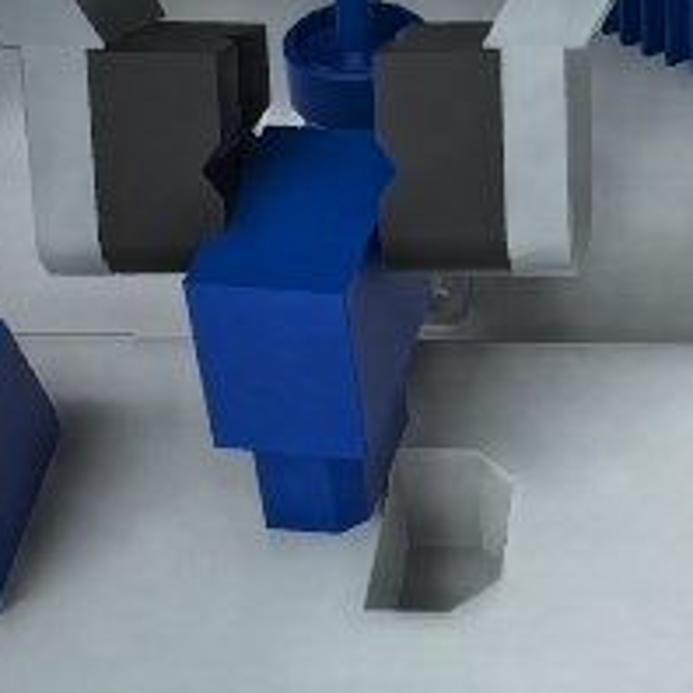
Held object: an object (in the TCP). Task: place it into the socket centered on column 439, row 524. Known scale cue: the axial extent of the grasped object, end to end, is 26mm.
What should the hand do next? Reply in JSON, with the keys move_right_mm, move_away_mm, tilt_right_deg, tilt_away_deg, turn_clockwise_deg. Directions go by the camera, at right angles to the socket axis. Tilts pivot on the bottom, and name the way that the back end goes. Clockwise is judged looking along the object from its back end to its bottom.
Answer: {"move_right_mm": 7.1, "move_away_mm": -8.3, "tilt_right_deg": 1, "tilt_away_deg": -1, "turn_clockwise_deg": 0}
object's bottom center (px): (342, 464)
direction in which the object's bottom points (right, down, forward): [0.00, 0.79, 0.61]
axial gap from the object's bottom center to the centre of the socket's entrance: 0 mm
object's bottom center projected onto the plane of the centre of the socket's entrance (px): (343, 468)
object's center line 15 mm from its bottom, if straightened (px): (323, 322)
